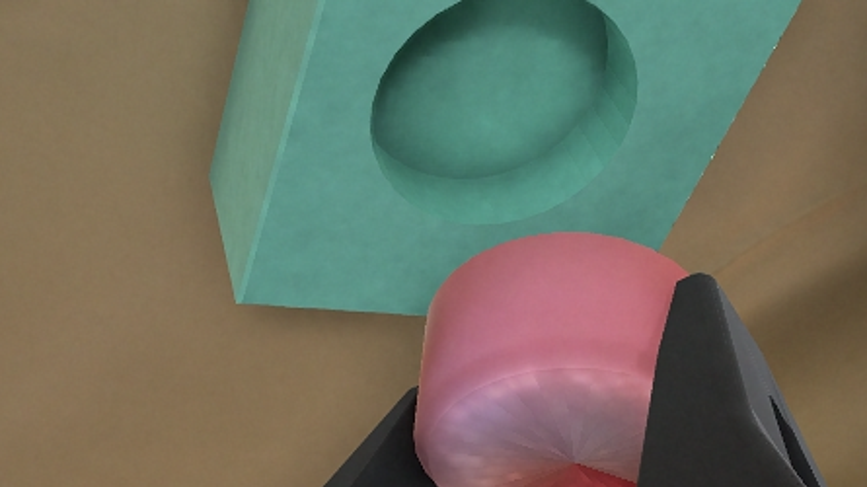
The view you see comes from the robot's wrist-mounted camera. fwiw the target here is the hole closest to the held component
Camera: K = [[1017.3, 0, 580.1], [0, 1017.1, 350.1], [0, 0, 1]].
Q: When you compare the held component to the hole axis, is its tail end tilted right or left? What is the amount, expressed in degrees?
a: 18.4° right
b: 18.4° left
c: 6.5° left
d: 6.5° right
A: b

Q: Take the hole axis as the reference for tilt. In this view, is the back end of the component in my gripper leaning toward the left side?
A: Yes

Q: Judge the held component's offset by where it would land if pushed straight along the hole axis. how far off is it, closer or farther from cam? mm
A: farther, 9 mm

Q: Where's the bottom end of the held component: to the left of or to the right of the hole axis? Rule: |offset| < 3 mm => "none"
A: Left

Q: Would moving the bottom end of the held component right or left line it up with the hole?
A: Right

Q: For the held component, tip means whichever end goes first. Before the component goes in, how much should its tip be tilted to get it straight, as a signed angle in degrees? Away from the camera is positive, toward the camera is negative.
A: -7.4°

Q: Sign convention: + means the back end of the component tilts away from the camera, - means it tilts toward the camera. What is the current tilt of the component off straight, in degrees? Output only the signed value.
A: -7.4
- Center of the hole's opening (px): (509,116)
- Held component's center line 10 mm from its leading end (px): (572,409)
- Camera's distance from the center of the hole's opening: 12.8 cm
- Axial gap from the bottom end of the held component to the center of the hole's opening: 28 mm
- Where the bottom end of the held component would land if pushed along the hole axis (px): (495,188)
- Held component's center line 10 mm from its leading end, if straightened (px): (604,405)
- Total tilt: 19.7°
